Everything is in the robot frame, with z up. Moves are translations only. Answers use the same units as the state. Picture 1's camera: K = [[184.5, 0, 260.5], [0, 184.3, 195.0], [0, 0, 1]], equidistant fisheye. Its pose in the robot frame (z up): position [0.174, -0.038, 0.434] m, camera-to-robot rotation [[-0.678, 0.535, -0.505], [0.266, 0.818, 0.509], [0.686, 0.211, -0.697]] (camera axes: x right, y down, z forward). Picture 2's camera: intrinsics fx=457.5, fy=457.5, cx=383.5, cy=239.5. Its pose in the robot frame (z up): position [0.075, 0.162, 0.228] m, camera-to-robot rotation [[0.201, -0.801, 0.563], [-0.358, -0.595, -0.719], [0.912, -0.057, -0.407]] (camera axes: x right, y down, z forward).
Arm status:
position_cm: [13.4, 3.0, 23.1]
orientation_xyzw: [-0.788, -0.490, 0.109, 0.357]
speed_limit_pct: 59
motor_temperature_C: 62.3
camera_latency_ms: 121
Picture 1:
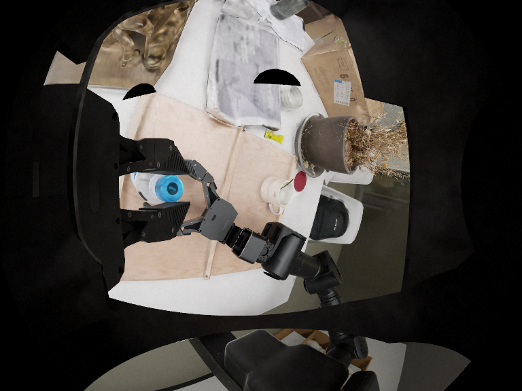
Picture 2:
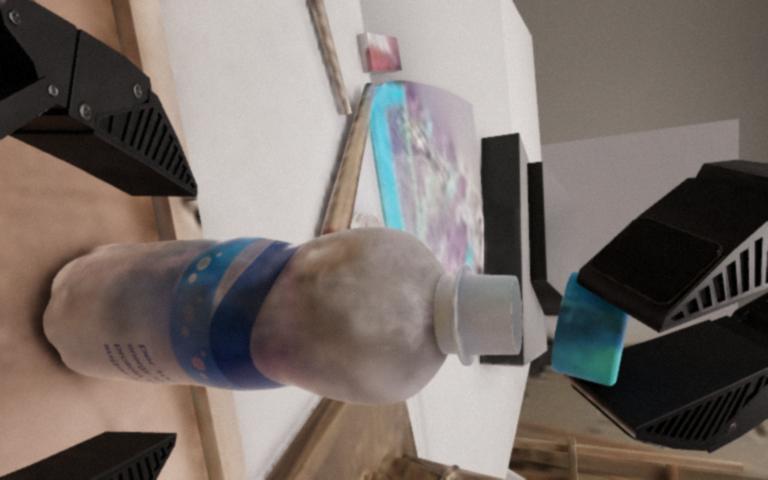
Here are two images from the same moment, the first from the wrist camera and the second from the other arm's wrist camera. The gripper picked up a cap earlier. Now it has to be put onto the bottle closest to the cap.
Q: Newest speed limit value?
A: 59%
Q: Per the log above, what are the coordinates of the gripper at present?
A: [13.4, 3.0, 23.1]
